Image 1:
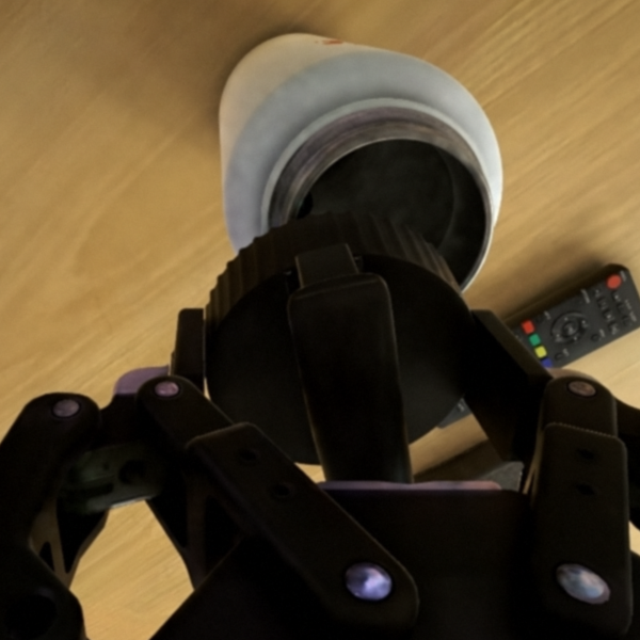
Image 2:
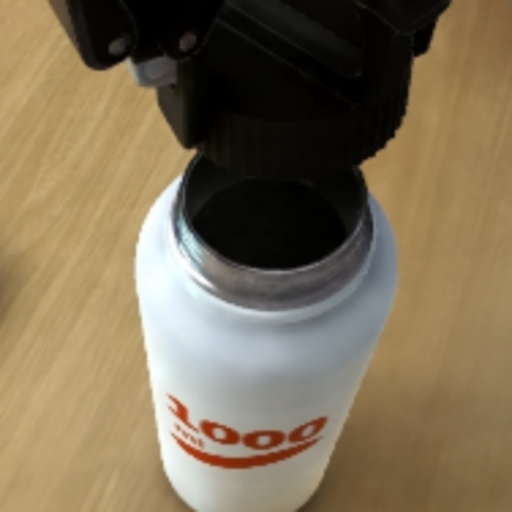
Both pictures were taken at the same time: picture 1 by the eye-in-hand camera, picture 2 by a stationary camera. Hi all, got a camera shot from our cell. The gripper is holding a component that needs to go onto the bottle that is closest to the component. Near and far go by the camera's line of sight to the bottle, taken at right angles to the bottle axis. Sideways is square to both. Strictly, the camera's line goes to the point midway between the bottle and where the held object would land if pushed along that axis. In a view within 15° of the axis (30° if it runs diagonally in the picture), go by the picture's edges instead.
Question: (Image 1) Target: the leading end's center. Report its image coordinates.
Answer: (328, 324)
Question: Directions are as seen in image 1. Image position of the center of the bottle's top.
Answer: (389, 238)
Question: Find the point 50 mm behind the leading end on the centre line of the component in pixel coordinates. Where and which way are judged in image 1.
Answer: (363, 461)
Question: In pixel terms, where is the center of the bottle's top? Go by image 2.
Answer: (273, 194)
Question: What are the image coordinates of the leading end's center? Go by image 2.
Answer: (291, 102)
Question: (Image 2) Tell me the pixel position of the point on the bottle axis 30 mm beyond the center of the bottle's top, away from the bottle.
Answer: (281, 127)
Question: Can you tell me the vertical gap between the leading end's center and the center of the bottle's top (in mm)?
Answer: 10.4 mm
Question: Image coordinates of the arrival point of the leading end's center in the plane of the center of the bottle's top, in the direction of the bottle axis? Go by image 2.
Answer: (288, 125)
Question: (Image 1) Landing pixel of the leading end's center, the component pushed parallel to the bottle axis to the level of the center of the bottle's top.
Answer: (322, 308)
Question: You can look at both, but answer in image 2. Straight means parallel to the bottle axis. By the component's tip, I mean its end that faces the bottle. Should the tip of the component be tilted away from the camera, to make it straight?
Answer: Yes
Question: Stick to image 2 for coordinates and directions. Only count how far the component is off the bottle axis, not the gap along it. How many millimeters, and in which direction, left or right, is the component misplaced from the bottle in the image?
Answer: 2.0 mm, right
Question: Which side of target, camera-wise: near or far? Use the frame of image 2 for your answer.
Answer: Far.
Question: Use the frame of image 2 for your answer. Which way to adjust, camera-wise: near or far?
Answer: Near.
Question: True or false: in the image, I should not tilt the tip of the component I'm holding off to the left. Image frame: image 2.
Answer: False
